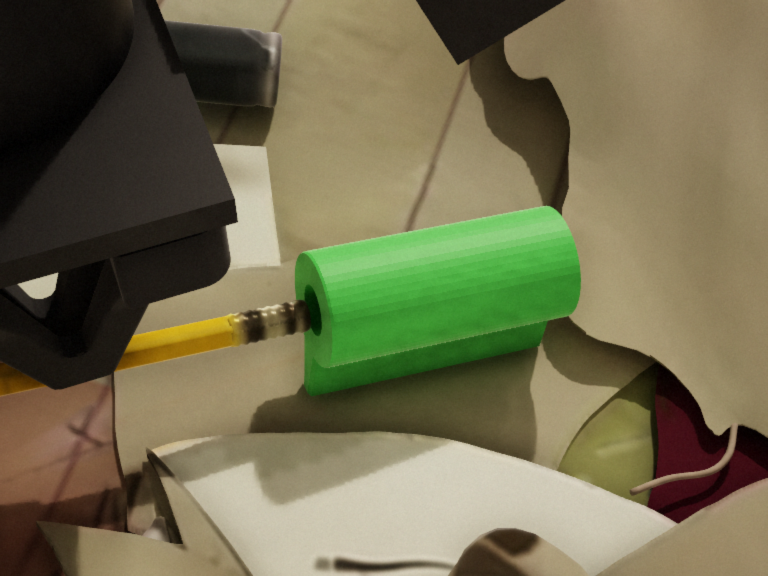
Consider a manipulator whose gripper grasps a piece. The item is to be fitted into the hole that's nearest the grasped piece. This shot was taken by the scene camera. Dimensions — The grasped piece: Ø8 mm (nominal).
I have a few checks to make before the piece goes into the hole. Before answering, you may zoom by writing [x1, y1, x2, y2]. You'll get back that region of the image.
[200, 230, 370, 400]
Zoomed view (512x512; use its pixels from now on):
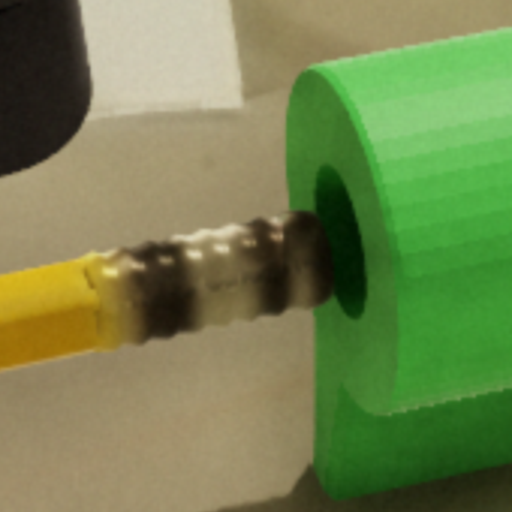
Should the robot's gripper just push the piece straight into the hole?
Yes. It's lined up and straight, so guide it straight in.
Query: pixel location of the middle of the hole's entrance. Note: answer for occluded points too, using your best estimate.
(340, 241)
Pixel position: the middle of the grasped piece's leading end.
(320, 255)
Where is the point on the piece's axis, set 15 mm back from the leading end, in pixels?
(136, 295)
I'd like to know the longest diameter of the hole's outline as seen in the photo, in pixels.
161
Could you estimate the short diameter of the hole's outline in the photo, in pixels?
42
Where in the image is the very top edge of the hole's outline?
(324, 162)
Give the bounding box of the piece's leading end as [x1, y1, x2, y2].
[304, 206, 336, 304]
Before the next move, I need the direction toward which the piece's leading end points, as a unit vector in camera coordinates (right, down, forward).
[0.93, -0.20, 0.31]
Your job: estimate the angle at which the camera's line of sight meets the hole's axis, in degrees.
74.9
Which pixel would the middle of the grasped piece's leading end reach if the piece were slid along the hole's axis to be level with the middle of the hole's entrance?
(337, 252)
